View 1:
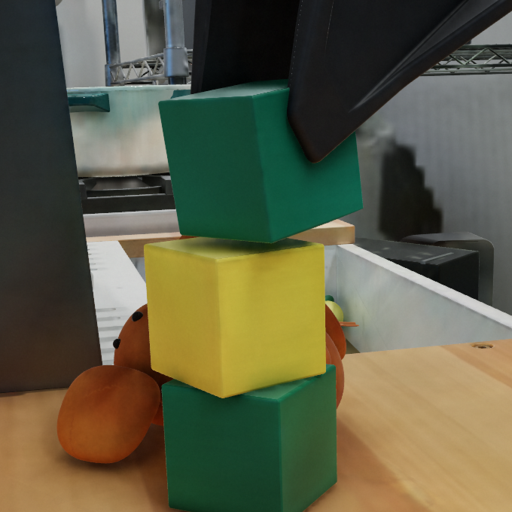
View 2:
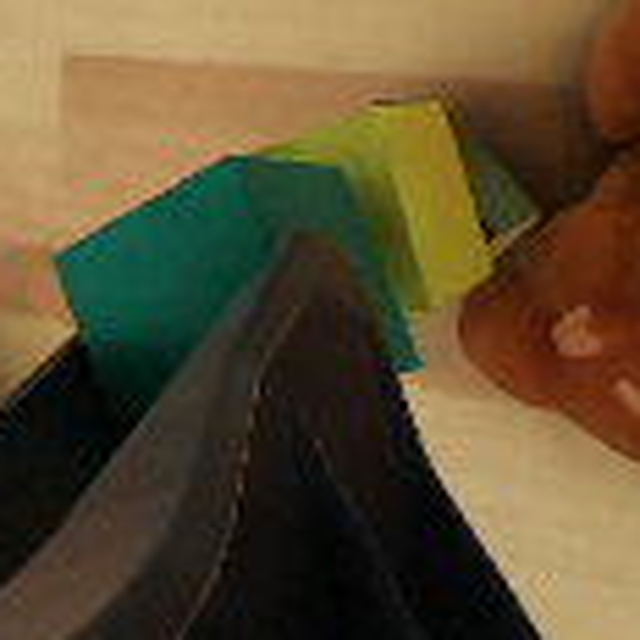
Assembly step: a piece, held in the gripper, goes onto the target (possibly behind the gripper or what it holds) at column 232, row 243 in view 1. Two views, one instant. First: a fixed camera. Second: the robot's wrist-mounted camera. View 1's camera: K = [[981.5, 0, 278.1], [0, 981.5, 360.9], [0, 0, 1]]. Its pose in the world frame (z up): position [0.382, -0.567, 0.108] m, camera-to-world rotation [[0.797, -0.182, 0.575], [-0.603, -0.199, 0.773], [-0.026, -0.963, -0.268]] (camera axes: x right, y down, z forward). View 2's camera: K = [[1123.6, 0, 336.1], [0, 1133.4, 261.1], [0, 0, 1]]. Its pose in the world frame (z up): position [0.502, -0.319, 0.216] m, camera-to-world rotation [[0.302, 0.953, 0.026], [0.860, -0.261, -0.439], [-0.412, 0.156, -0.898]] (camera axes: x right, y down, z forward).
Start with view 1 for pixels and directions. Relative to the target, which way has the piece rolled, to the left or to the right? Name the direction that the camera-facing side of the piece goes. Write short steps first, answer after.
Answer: Across its leading end, its midline runs from [223, 239] to [316, 207]
Matched to the target, that would run from [216, 239] to [323, 208]
So it's rolled about 9° to the right
Answer: Right

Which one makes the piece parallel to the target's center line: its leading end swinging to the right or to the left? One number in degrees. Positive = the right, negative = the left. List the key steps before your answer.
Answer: Leading end at [271, 223]
20 mm back along its center line: [259, 130]
If it were straight, that would be at [269, 129]
The difference has a component of 10.2 px to the left
At about 4.69 px/mm, that's 10.2 / 4.69 = 2.2 mm
Its rear end leans asin(2.2 / 20) = 6° that way, so its leading end points to the right
Answer: -6

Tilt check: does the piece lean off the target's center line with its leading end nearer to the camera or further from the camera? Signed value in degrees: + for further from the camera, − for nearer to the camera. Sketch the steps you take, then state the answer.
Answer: If it were straight, the piece would be seen about 82° from end-on
It's seen about 78° from end-on
Its rear end leans 82 - 78 = 4° nearer to the camera, so its leading end points further from the camera
Answer: 4
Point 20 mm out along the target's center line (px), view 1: [229, 150]
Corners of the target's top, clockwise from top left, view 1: [141, 243], [246, 230], [326, 243], [215, 259]
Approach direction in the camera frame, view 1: [0.03, 0.96, 0.27]
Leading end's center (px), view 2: [296, 306]
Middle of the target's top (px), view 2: [310, 237]
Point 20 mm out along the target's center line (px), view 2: [240, 259]
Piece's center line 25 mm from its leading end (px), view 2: [196, 320]
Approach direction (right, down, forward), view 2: [0.41, -0.16, 0.90]
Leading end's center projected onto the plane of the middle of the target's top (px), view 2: [309, 301]
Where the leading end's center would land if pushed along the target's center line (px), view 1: [272, 240]
